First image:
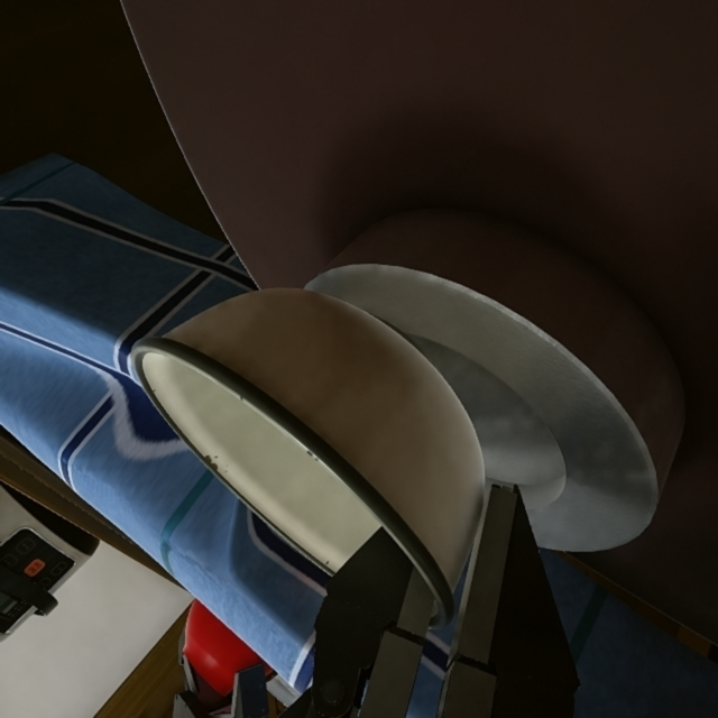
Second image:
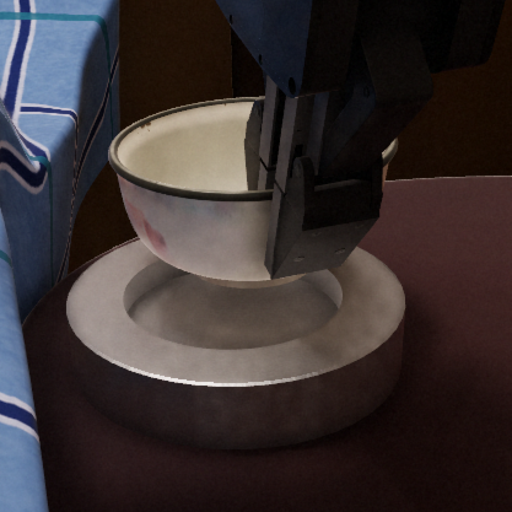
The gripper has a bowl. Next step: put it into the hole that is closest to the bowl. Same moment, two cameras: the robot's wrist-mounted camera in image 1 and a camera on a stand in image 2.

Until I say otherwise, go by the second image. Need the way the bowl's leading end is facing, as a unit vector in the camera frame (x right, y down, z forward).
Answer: [0.11, 0.88, 0.46]
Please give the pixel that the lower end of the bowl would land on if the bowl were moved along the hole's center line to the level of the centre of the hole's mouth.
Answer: [250, 261]
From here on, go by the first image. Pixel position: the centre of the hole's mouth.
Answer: [438, 427]
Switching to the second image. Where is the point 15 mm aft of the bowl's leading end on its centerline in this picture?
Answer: [249, 225]
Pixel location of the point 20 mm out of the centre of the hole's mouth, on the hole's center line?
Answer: [229, 246]
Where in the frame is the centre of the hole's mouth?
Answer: [230, 292]
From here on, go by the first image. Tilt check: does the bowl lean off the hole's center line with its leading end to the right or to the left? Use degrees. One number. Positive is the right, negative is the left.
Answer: 1
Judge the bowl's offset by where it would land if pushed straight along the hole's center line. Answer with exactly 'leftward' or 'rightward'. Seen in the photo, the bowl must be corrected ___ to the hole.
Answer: rightward
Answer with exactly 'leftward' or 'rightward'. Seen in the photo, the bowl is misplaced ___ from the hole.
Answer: leftward
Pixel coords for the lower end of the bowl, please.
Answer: [381, 372]
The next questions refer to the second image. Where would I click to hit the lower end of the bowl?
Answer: [250, 259]
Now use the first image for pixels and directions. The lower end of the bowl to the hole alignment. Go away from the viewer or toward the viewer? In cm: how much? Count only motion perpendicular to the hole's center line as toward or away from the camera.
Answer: 0.87 cm away
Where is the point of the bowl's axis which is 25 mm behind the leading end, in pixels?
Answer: [333, 428]
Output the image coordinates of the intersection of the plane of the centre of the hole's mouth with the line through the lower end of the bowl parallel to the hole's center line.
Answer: [383, 369]
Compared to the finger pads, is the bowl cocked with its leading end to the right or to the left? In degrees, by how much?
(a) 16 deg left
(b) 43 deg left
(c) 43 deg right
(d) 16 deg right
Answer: d
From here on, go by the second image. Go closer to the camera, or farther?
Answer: Closer.
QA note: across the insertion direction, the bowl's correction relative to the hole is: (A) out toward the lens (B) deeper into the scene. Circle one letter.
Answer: A
